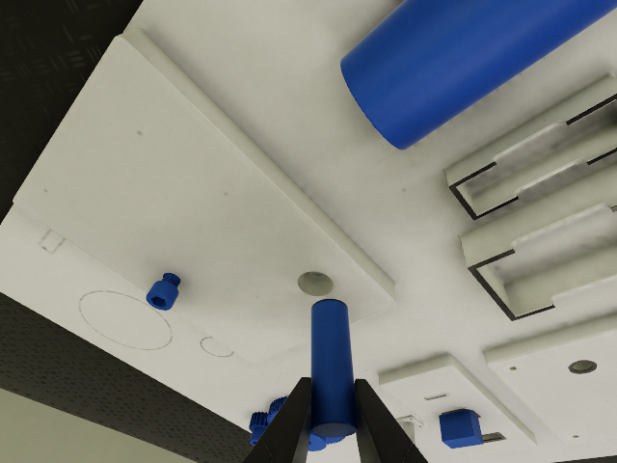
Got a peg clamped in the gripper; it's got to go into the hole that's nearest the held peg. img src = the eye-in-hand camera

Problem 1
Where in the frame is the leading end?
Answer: (329, 308)
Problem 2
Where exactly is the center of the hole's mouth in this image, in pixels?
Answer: (315, 284)
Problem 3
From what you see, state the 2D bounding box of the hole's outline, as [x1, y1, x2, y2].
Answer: [297, 271, 333, 296]
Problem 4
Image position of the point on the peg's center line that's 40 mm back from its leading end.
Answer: (333, 402)
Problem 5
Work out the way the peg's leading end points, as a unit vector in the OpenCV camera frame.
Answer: [0.01, -0.70, 0.71]
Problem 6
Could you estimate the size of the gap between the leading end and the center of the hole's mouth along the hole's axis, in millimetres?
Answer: 12.4 mm
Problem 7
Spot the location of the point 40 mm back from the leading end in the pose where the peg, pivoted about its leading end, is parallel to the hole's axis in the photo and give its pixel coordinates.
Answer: (318, 397)
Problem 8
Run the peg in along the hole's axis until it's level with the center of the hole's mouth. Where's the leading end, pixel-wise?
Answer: (332, 287)
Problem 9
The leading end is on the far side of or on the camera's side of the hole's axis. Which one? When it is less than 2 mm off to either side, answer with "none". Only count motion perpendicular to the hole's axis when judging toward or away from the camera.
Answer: none
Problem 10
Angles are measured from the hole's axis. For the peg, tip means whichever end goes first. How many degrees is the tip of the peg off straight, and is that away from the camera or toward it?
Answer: 4°, toward the camera
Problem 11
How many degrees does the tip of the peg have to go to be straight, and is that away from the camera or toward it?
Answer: 4°, away from the camera
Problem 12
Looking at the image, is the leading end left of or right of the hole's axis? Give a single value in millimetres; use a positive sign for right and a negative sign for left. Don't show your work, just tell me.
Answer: 8.0
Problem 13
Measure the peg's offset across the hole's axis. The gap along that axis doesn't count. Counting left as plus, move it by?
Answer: 8.0 mm
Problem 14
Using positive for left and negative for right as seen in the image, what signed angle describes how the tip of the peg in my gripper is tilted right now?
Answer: 8°
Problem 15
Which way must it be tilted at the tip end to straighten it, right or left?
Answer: right
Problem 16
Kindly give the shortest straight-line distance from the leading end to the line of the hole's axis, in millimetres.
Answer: 8.0 mm
